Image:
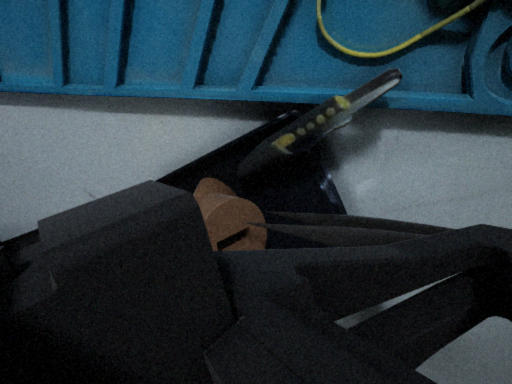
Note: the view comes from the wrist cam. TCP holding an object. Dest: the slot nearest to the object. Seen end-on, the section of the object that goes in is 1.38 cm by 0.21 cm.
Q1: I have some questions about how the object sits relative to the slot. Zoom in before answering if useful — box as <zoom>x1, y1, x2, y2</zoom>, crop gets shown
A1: <zoom>160, 140, 370, 350</zoom>
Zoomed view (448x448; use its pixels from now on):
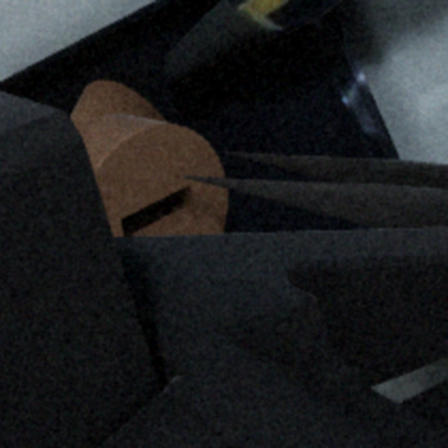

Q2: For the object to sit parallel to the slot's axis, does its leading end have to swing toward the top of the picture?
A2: yes

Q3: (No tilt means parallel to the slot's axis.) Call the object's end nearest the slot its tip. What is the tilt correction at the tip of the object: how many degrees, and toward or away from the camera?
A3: 6° away from the camera

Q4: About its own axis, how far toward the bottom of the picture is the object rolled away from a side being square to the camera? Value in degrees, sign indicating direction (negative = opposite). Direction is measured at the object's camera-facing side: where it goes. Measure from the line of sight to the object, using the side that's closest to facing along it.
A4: 28

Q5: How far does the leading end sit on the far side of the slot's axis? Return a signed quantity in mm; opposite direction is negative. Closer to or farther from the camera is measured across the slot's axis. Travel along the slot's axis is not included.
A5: 2.2

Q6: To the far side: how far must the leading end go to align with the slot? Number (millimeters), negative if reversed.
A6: -2.2
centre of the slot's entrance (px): [159, 216]
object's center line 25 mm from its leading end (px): [303, 179]
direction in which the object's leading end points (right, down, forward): [-0.74, -0.06, 0.67]
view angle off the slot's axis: 39°
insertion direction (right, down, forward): [-0.64, -0.11, 0.76]
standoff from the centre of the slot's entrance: 5.9 mm
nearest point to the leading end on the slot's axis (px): [176, 223]
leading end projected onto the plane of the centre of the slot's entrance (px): [187, 159]
